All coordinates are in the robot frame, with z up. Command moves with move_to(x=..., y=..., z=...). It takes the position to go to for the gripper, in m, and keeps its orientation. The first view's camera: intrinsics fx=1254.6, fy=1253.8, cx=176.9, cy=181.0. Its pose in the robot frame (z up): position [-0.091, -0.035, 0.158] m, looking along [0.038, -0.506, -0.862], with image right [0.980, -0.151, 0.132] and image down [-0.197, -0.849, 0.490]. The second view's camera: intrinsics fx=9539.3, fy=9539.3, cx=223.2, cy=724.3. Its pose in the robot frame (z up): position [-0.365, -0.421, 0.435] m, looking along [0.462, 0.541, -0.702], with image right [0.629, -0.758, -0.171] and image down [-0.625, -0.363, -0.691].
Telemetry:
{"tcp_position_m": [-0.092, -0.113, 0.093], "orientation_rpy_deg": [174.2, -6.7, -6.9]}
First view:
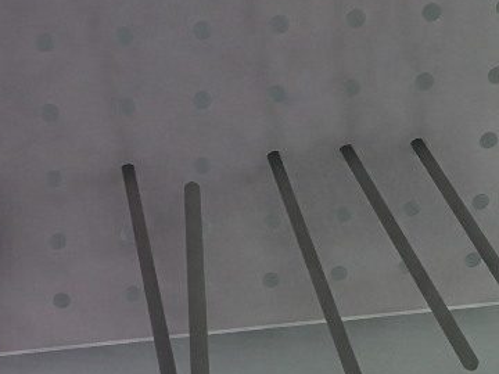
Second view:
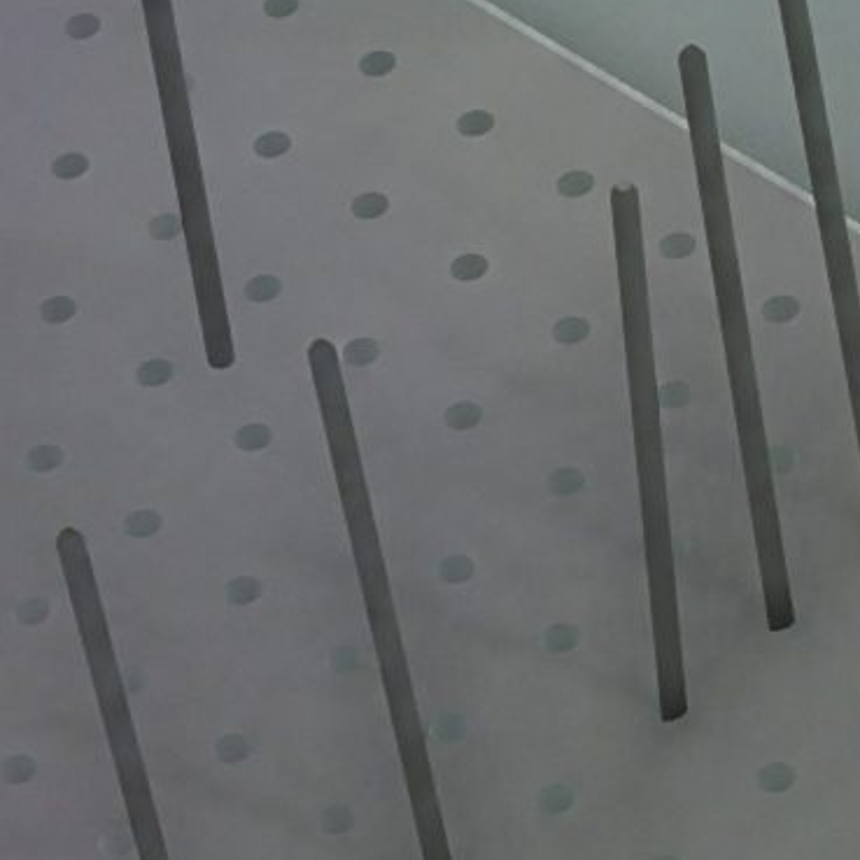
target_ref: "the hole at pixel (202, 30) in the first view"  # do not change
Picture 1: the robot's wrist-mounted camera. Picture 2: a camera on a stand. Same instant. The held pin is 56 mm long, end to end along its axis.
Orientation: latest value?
[174.2, -6.7, -6.9]
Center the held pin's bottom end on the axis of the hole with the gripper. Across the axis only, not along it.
move_to(x=-0.086, y=-0.111, z=0.093)
